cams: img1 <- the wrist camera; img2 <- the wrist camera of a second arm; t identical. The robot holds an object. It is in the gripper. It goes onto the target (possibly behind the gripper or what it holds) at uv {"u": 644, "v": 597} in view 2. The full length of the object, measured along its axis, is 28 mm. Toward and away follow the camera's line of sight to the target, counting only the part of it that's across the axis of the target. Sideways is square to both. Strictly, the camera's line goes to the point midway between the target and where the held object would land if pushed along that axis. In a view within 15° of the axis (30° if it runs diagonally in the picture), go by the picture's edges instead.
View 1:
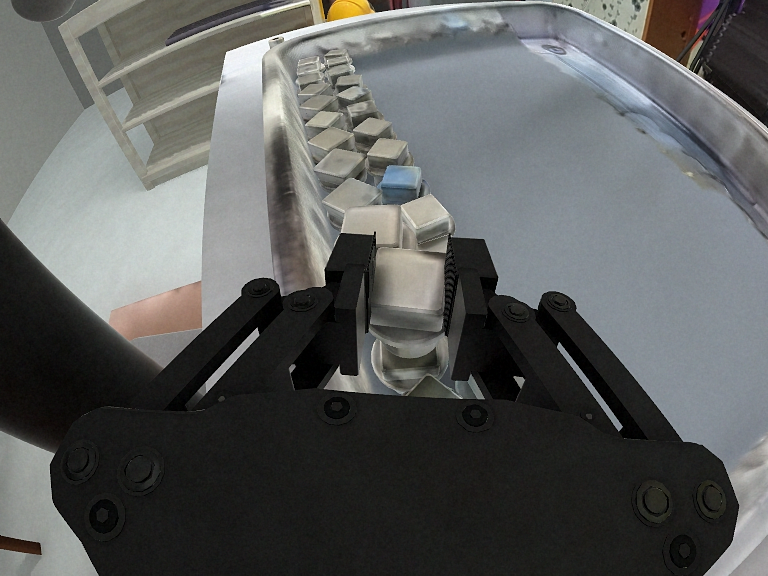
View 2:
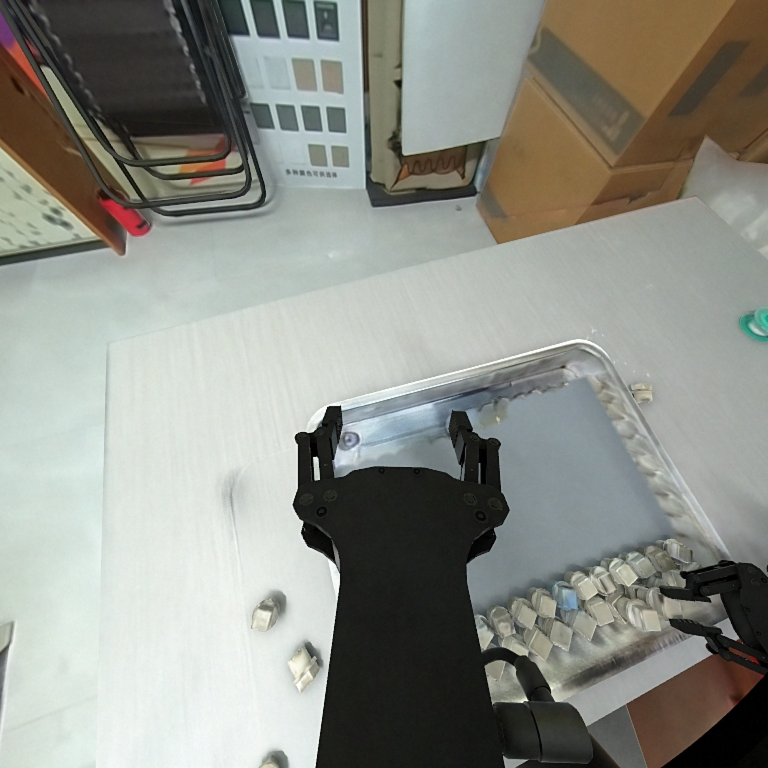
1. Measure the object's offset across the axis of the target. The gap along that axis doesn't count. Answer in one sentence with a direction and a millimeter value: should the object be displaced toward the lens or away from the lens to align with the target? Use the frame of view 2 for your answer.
It should be displaced 2 mm away from the lens.

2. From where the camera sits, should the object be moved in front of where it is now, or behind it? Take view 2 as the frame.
behind

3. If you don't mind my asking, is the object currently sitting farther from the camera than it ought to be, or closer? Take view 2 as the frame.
closer
